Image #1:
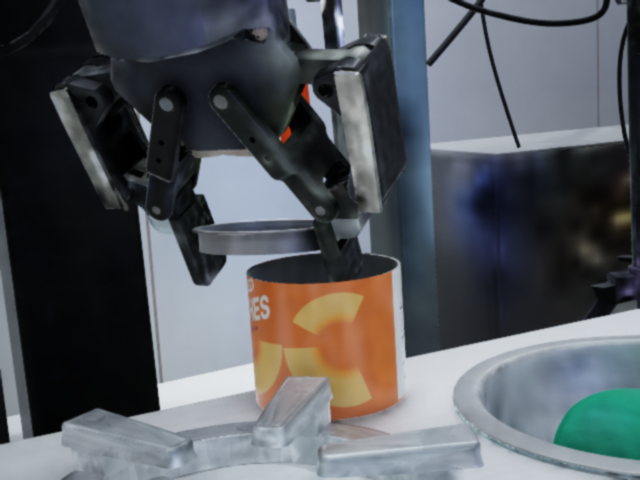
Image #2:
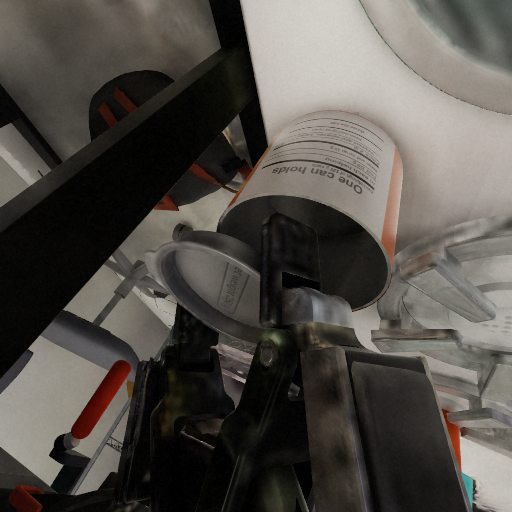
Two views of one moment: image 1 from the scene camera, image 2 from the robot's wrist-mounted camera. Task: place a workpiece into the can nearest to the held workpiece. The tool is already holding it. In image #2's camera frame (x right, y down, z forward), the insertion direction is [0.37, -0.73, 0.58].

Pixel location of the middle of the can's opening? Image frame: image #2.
(295, 264)

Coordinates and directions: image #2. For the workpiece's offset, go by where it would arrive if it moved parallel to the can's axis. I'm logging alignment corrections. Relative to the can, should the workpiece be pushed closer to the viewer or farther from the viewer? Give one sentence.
It should be pushed closer to the viewer.

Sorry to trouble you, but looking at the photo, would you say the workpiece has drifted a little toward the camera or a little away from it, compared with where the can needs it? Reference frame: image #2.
away

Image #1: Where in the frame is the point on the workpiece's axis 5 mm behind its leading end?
(268, 236)

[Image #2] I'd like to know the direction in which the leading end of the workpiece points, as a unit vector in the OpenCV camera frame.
[0.43, -0.69, 0.59]

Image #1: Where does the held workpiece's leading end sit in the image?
(269, 247)

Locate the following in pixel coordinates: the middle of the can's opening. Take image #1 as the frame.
(323, 267)

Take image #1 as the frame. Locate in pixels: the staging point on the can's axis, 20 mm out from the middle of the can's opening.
(320, 220)

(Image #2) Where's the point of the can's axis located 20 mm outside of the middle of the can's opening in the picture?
(277, 309)

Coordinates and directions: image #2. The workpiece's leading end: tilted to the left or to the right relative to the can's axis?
Right

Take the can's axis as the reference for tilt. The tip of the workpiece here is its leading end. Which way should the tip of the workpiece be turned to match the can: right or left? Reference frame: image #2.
Left

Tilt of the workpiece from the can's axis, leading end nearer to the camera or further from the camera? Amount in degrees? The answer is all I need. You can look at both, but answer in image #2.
Further, 1°

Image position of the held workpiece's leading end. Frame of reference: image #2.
(233, 285)

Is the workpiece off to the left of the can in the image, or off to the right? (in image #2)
It's off to the left.

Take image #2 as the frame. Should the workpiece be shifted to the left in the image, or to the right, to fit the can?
It should be shifted to the right.

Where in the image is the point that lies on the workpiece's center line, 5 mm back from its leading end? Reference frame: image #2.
(227, 294)

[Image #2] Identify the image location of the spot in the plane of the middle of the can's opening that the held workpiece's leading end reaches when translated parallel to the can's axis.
(239, 273)

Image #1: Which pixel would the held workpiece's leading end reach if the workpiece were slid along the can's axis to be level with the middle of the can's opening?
(270, 262)

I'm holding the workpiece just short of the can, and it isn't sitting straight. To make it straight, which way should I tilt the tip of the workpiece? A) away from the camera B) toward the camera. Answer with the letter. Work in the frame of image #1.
A

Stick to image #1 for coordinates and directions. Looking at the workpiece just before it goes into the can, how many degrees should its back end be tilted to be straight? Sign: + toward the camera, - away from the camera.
+4°
